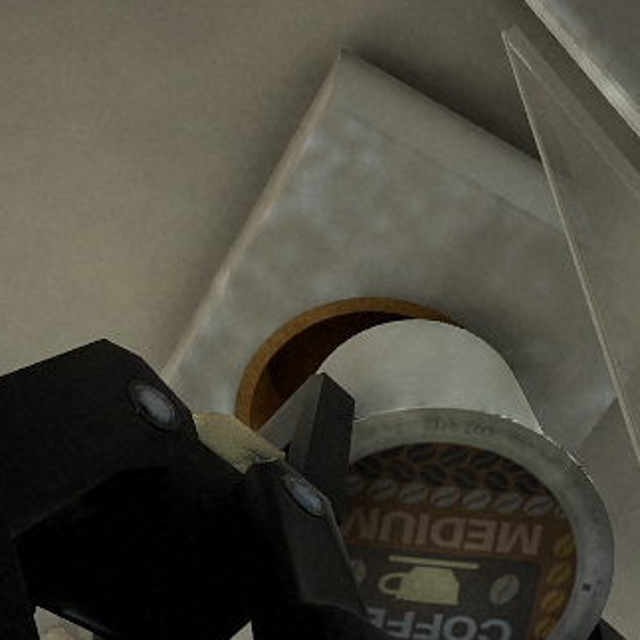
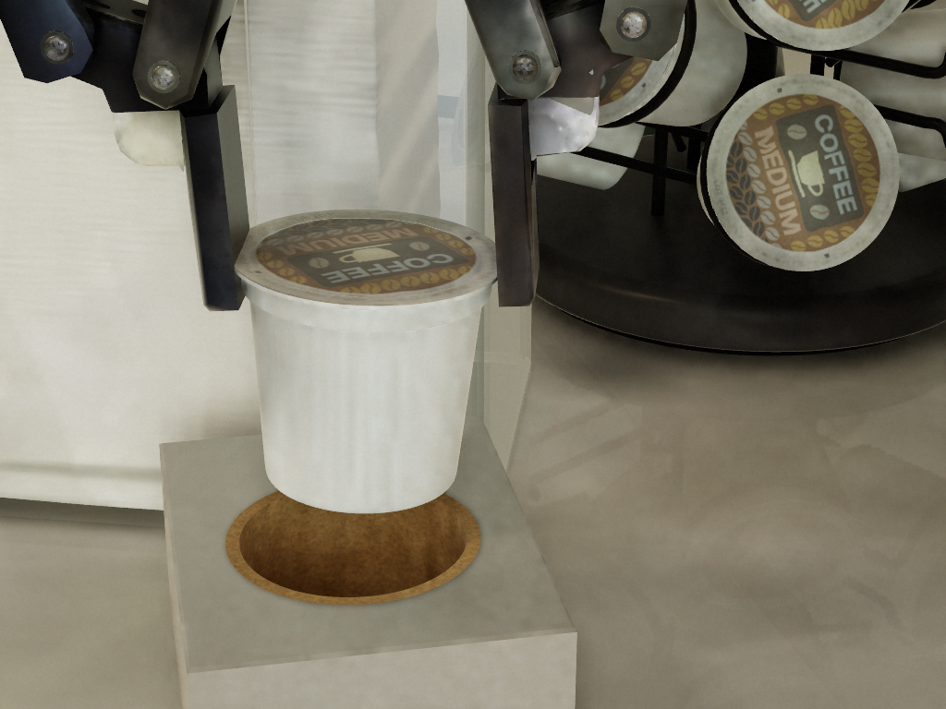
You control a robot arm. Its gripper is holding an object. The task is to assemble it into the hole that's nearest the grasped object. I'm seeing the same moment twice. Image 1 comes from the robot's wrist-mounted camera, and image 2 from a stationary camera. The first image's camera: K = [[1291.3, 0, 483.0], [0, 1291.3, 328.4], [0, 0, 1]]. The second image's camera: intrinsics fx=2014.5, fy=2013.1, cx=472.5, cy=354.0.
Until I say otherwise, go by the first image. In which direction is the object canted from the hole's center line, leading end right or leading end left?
Left
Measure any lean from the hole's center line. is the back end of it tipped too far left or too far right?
right
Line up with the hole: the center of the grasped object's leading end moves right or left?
Left
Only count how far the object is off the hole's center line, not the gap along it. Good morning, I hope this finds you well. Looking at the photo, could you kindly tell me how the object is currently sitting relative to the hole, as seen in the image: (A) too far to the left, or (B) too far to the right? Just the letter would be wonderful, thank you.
B
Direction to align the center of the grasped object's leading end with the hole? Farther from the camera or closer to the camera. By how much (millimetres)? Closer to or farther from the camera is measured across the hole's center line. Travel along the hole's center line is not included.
6 mm farther
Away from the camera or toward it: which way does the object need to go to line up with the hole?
away
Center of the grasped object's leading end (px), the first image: (413, 417)
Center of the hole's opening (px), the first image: (374, 424)
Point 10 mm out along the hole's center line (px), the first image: (371, 452)
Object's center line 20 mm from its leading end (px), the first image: (420, 479)
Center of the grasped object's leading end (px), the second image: (361, 472)
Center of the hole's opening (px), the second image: (353, 537)
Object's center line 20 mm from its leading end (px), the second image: (363, 377)
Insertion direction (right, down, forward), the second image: [0.00, 0.91, 0.42]
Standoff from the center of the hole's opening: 9 mm
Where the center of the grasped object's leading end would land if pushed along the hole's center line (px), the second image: (362, 513)
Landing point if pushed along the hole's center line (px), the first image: (413, 392)
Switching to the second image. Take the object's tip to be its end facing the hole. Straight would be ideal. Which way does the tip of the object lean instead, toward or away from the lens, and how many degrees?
Toward the lens, 2°
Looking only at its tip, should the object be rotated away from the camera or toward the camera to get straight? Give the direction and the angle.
Away from the camera, 2°
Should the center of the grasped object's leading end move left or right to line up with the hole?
Left
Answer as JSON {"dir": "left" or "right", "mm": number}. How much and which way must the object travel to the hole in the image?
{"dir": "left", "mm": 2}
